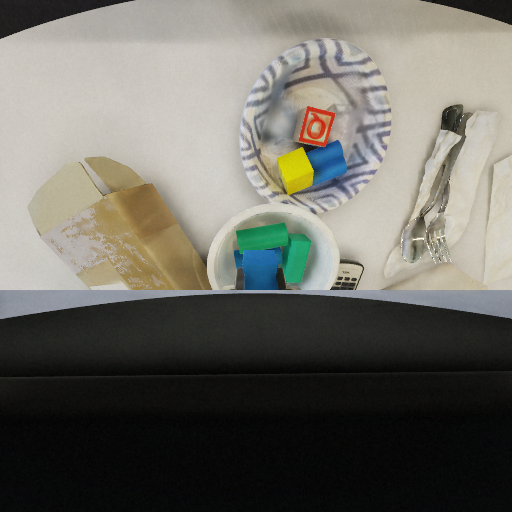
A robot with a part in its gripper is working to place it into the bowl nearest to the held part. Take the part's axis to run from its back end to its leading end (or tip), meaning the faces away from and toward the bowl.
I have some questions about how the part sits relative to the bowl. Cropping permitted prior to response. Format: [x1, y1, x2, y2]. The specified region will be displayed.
[120, 110, 390, 380]
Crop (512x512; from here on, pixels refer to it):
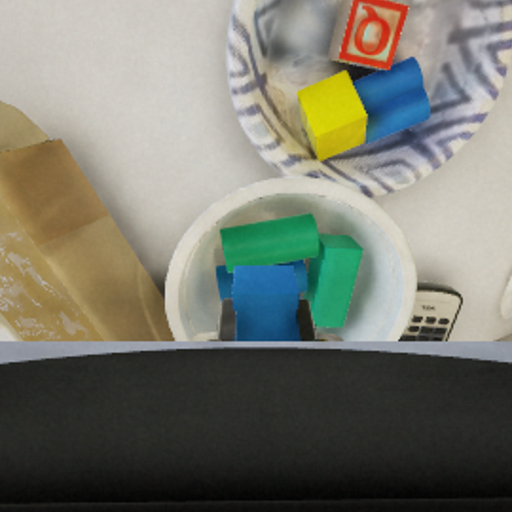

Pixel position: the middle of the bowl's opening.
(290, 303)

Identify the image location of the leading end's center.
(263, 314)

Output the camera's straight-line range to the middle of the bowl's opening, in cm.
25.5 cm

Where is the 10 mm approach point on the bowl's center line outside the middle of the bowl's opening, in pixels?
(292, 311)

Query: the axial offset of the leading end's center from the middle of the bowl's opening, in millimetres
30.0 mm

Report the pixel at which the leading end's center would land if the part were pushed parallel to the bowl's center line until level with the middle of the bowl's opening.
(260, 288)

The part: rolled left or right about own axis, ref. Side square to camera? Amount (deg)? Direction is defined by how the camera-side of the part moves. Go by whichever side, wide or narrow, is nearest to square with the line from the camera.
Right, 3 deg

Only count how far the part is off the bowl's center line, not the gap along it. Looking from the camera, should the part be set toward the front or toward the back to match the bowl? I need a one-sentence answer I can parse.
It should be set toward the back.

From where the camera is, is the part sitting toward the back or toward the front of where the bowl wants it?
front

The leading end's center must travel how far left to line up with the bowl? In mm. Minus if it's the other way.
-16.6

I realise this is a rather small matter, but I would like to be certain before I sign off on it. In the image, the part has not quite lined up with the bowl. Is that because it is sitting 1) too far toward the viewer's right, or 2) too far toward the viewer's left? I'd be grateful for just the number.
2
